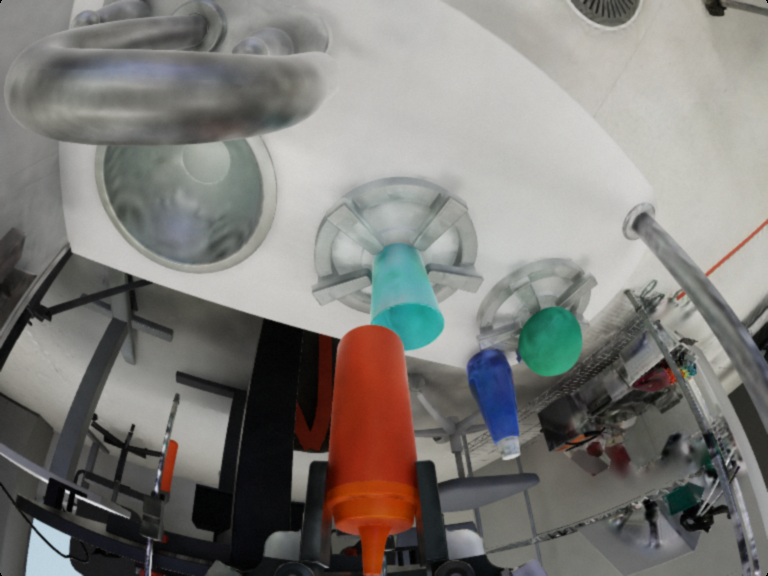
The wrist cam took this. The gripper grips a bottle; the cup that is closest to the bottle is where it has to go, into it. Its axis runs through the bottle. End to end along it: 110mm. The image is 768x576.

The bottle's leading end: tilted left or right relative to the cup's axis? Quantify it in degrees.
1 deg left
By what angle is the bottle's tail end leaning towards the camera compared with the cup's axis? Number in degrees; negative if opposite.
+14
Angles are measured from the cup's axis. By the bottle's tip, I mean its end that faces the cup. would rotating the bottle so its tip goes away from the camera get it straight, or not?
no
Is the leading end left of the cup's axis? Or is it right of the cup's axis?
left
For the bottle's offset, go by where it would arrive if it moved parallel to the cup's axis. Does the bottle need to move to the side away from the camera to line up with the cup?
Yes
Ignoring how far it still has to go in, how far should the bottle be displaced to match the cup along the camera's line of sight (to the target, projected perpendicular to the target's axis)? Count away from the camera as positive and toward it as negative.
+23 mm
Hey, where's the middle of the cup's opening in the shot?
(407, 329)
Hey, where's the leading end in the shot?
(370, 350)
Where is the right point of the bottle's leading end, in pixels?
(403, 346)
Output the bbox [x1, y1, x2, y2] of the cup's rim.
[371, 304, 442, 350]
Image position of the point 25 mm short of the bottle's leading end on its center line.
(372, 384)
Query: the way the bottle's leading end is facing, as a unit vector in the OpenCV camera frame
[-0.07, -0.48, 0.87]
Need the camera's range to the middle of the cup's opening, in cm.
21.0 cm
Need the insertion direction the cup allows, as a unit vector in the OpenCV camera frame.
[-0.07, -0.68, 0.73]
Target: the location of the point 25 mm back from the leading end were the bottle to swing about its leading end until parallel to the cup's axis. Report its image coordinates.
(372, 392)
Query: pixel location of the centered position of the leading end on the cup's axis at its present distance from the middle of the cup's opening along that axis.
(413, 369)
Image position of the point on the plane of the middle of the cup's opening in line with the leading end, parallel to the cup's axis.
(368, 308)
